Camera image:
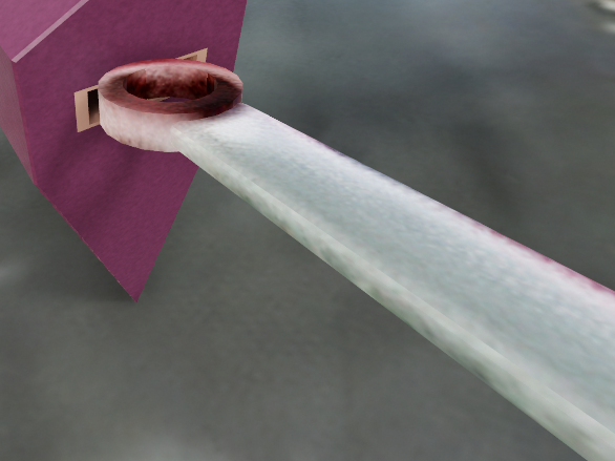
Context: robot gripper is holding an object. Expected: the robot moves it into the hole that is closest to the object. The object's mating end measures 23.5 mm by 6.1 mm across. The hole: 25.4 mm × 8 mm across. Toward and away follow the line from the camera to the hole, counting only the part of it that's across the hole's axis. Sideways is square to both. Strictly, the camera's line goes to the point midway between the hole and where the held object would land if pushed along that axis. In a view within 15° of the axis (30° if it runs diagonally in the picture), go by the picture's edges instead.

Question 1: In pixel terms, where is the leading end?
(134, 77)
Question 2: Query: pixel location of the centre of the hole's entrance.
(145, 88)
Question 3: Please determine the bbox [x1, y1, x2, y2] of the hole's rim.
[87, 54, 197, 124]
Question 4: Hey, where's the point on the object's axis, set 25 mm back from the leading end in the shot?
(222, 131)
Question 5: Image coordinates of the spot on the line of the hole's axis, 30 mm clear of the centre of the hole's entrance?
(250, 187)
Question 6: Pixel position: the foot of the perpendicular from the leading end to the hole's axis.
(149, 92)
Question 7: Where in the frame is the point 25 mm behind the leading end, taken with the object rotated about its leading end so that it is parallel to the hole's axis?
(222, 161)
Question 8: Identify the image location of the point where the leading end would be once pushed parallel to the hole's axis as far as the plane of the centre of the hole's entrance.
(129, 73)
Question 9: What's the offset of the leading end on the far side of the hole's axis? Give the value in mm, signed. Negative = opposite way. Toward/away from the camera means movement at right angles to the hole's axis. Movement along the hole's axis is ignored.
-6.2
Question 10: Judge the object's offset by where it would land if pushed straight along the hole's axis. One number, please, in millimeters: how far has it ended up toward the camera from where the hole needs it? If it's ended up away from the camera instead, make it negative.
+6.2 mm
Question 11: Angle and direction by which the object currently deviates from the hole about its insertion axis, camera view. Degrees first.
5° clockwise
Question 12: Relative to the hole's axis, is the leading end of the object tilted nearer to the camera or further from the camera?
Further
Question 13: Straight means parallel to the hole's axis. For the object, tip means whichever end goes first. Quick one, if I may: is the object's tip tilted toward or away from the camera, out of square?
Away
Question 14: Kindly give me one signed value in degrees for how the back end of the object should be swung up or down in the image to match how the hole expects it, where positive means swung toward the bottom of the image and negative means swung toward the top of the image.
+7°
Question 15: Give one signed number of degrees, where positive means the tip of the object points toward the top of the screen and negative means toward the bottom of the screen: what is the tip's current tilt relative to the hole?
-7
